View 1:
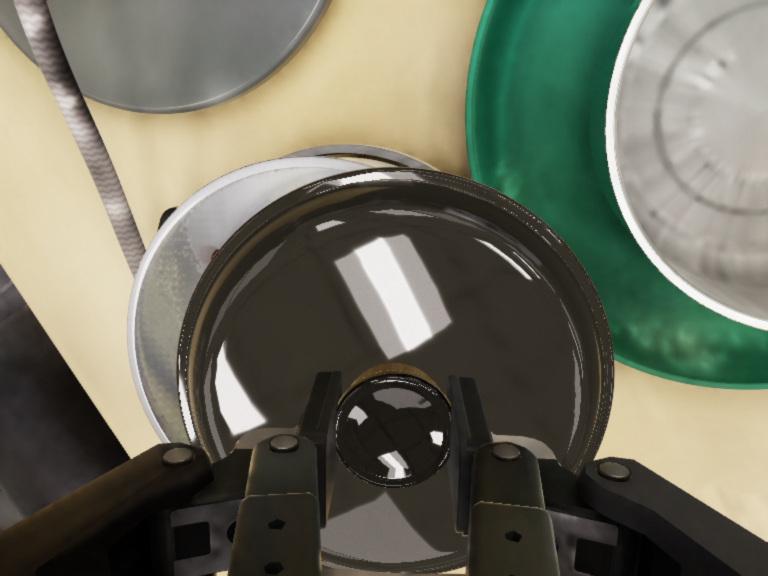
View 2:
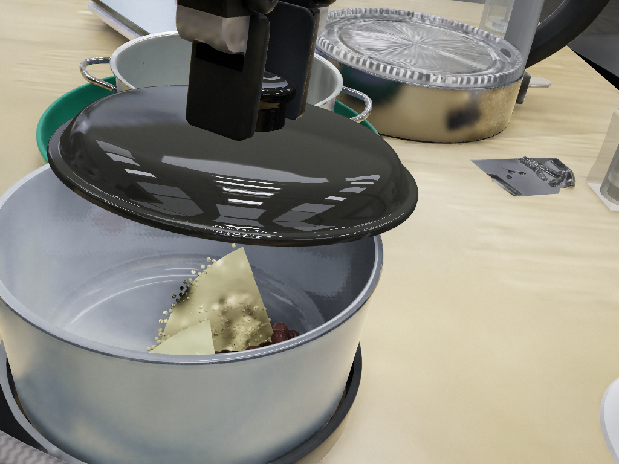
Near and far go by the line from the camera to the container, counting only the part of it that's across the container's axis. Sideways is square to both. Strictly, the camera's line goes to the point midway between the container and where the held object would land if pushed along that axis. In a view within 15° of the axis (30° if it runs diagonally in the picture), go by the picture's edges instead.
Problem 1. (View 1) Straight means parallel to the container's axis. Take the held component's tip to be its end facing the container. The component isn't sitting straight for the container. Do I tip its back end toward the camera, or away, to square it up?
Away

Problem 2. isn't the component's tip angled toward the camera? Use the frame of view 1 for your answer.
no

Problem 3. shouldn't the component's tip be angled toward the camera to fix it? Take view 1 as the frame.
yes

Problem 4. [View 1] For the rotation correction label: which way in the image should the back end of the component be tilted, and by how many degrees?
Left, 6°

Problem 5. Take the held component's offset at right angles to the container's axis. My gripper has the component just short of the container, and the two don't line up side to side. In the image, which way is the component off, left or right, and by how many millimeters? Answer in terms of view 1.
Right, 23.8 mm

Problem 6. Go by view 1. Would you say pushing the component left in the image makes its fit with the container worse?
No

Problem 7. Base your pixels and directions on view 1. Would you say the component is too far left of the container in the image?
No
